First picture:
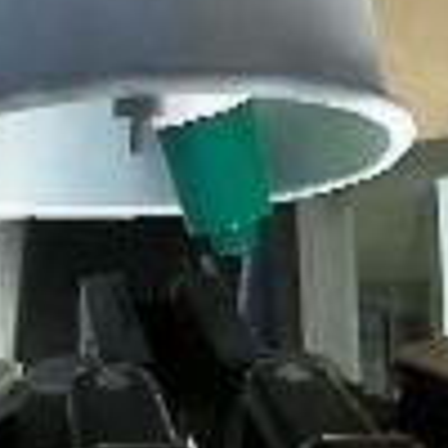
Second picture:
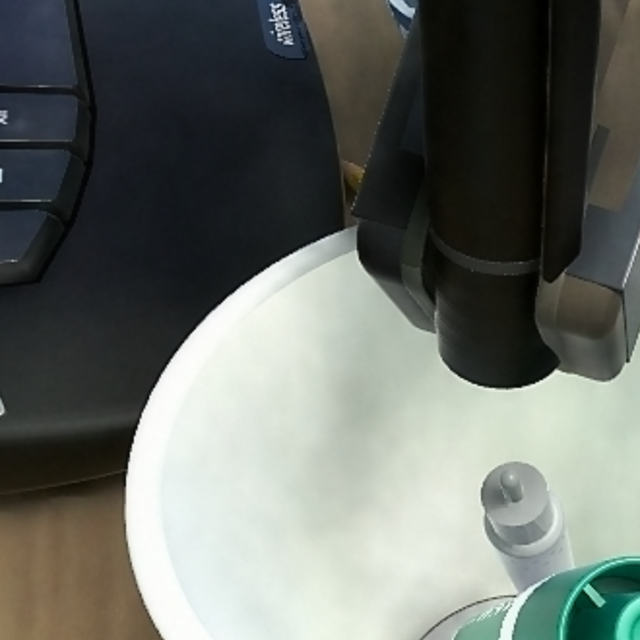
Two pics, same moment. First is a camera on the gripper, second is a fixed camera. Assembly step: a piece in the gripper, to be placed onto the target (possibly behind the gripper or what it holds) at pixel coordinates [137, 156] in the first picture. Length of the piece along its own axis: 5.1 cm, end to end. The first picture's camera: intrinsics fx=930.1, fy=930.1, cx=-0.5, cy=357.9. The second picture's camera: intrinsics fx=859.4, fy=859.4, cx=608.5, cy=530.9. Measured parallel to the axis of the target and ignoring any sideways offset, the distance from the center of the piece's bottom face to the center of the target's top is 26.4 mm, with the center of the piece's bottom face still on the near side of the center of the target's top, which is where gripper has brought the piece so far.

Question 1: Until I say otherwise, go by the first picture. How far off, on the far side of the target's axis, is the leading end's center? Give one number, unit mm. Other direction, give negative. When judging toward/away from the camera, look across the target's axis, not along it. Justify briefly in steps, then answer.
The first picture: leading end at [142, 306], target at [137, 156]
The second picture: leading end at [502, 342], target at [509, 474]
Let g be the gap along the axis, d the offset away from the first picture's camera, and s the offset to the right in the first picture
s ≈ -0.1 mm
In the first picture it looks 26.4 mm out along the axis: 0.97 g + 0.23 d = 26.4
In the second picture it looks 12.7 mm out along the axis: 0.57 g - 0.81 d - 0.15 s = 12.7
Solving: g = 26.5 mm, d = 3.0 mm
Final answer: 3.0
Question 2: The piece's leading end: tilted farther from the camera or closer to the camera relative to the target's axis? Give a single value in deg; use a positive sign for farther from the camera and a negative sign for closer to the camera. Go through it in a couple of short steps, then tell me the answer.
If it were straight, the piece would be seen about 86° from end-on
It's seen about 83° from end-on
Its back end leans 86 - 83 = 3° closer to the camera, so its leading end points farther from the camera
Final answer: 3
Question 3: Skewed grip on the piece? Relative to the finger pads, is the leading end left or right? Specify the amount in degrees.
Hard to tell from this view: somewhere between 24 deg left and 21 deg right. I'd look again from closer, or from another side.
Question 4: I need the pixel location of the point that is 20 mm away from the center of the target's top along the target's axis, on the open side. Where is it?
[141, 268]
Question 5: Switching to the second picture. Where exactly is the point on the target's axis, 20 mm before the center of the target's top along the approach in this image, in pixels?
[509, 364]
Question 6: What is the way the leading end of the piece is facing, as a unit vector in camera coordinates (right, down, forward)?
[-0.11, 0.56, 0.82]
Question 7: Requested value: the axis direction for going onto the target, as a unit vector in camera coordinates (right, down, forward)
[-0.10, 0.52, 0.85]
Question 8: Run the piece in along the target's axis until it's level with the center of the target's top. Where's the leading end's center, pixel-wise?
[503, 494]
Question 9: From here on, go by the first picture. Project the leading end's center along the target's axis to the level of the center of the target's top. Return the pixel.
[136, 160]
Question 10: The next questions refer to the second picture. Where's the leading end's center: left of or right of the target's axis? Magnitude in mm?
0.7 mm left
